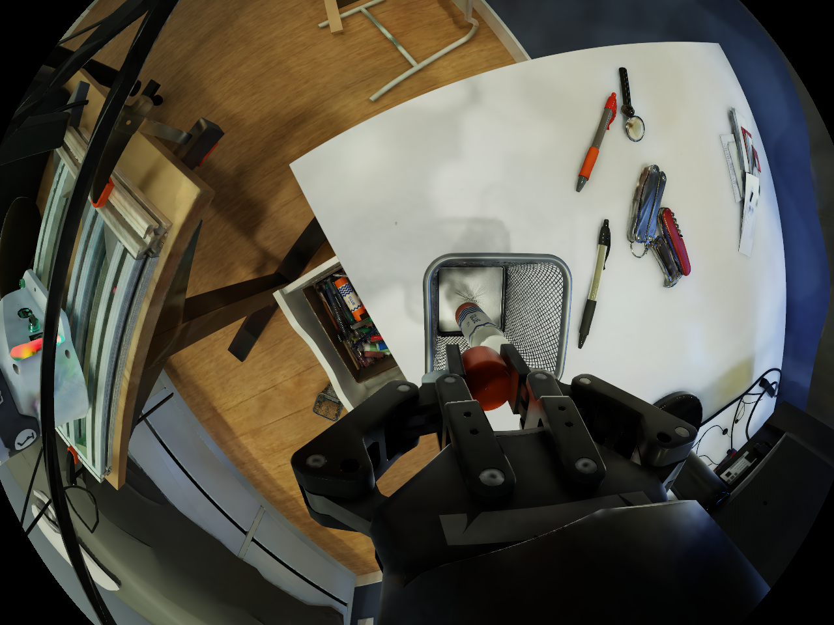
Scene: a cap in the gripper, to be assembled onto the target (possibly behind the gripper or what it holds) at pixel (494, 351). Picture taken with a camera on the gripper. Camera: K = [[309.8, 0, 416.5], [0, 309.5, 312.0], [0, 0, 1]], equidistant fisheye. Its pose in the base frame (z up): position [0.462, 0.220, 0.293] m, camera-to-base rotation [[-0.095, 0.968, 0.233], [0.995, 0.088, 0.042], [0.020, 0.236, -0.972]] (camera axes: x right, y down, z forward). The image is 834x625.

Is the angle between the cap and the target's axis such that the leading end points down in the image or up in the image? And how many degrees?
2° down

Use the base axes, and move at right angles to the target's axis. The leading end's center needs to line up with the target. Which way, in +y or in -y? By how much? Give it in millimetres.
19.5 mm +y

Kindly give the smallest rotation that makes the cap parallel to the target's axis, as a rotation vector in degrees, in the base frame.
[-3, 2, 0]

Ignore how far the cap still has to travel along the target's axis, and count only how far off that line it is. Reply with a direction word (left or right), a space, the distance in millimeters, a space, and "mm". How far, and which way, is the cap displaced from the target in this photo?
left 19.1 mm

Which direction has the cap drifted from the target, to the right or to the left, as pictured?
It has drifted to the left.

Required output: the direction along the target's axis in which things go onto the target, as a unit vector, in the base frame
[0.00, 0.00, -1.00]

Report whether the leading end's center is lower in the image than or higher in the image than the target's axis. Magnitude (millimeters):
4.7 mm higher

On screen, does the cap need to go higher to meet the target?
No

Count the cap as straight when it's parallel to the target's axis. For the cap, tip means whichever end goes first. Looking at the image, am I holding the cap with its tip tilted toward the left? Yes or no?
No

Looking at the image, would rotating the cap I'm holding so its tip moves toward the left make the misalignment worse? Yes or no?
No

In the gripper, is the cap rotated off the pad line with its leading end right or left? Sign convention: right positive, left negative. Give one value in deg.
0

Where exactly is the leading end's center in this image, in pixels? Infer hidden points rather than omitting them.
(479,369)

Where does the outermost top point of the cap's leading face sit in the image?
(480,345)

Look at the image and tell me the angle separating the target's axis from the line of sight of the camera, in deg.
26

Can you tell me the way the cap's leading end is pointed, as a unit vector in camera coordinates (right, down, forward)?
[0.03, -0.20, 0.98]

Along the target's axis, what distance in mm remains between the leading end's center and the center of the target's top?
38.0 mm

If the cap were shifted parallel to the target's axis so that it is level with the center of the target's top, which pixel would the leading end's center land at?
(467,345)

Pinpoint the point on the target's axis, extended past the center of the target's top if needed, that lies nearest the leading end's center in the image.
(511,375)
